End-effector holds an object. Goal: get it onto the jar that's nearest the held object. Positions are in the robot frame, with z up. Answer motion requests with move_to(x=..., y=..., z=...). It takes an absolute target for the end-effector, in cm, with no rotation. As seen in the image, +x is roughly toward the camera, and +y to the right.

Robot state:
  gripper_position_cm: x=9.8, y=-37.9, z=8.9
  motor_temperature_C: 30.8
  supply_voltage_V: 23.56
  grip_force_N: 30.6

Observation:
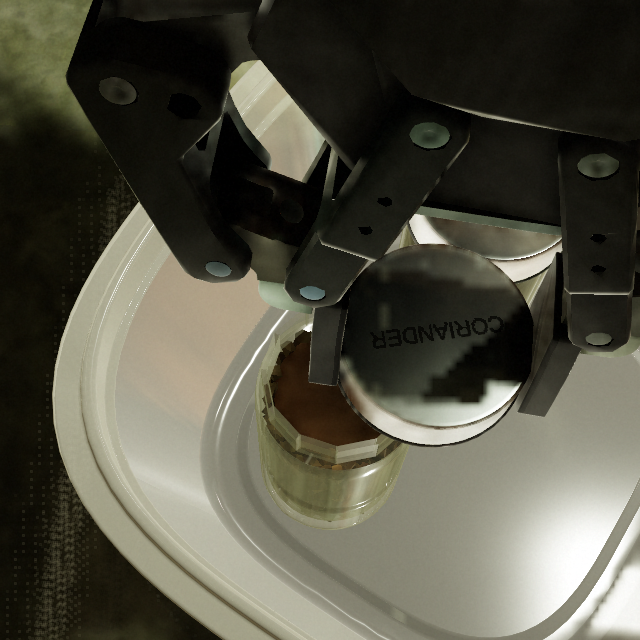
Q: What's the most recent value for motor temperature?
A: 30.8 C
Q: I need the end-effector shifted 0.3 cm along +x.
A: move_to(x=10.1, y=-37.9, z=8.9)
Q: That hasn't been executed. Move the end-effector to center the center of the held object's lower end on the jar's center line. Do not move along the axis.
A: move_to(x=10.4, y=-39.8, z=8.9)
